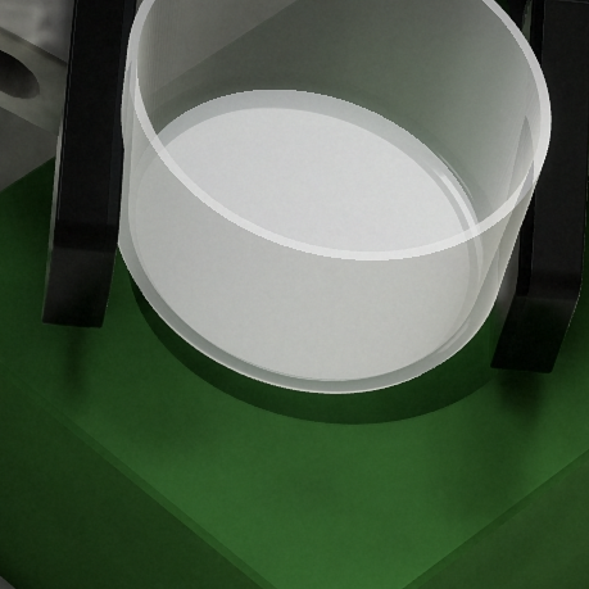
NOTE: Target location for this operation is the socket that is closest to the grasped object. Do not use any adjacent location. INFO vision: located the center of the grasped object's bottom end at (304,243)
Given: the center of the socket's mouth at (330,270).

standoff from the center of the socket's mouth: 10.6 mm
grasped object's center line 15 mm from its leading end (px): (323,159)
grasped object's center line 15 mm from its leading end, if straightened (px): (312,149)
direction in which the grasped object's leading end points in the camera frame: [-0.18, 0.59, 0.79]
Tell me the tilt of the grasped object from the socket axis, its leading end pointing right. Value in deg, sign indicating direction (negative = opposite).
-5
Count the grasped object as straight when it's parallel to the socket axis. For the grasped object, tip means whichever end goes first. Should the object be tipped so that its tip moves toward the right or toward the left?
Its tip should move toward the right.
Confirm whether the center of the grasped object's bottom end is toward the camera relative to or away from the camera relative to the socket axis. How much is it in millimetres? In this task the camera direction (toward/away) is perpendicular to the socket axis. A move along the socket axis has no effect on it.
6.2 mm toward
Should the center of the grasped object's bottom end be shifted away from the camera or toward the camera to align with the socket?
away
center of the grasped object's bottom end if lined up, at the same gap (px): (336,206)
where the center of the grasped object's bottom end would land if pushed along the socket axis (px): (298,308)
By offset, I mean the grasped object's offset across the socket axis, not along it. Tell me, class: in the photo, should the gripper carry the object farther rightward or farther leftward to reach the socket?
It should carry it farther rightward.
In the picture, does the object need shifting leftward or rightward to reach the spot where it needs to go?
It needs shifting rightward.
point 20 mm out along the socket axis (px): (342,147)
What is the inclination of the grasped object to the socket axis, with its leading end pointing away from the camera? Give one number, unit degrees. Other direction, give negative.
5
